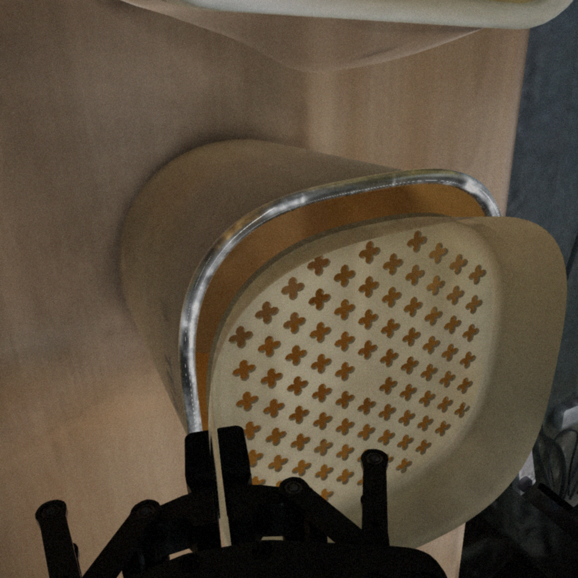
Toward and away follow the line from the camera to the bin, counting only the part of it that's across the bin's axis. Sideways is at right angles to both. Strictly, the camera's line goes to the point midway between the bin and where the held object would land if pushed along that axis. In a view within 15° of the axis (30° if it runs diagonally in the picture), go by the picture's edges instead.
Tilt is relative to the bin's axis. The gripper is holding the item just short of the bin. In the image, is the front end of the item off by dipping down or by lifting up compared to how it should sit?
up

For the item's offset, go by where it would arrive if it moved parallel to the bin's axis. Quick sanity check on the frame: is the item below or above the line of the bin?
Below

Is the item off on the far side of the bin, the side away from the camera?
No

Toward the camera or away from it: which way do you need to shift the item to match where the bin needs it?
Away

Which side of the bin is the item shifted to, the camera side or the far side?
The camera side, 5.2 mm.
